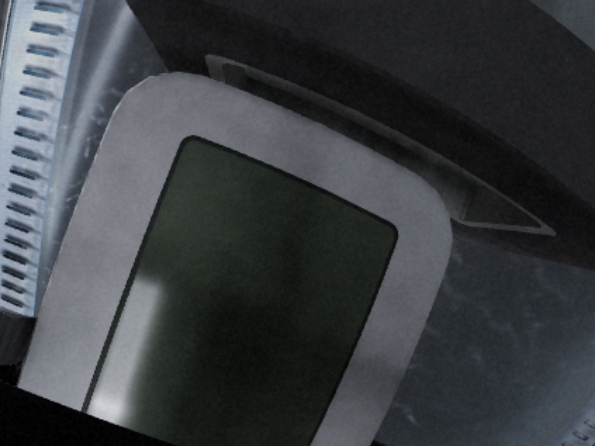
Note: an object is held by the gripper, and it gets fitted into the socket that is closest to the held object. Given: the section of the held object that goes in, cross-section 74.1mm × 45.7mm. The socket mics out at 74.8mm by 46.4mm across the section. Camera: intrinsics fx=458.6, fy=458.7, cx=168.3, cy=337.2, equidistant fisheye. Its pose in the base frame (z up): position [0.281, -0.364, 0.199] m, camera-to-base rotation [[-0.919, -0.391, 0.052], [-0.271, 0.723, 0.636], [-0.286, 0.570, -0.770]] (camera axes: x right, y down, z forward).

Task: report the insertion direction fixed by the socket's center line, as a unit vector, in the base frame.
[0.00, -0.93, -0.37]
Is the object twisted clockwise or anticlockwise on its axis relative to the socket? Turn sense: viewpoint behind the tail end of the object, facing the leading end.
clockwise
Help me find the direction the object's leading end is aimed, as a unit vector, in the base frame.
[0.02, -0.87, -0.49]
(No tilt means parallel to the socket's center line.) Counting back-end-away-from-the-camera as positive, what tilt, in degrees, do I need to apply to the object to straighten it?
7 degrees
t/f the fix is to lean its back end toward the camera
false
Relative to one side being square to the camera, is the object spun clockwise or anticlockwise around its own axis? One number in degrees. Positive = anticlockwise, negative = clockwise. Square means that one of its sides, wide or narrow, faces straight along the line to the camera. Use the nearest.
-9
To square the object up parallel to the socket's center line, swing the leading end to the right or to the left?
right
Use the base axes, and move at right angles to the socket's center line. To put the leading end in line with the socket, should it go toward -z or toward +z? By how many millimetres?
1.6 mm +z
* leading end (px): [292, 144]
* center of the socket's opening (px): [372, 153]
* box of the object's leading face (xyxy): [173, 60, 445, 204]
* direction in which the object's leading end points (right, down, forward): [0.36, -0.92, -0.18]
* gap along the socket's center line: 6.1 mm
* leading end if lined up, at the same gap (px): [363, 175]
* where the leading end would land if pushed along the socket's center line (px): [301, 121]
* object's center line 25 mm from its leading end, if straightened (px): [253, 239]
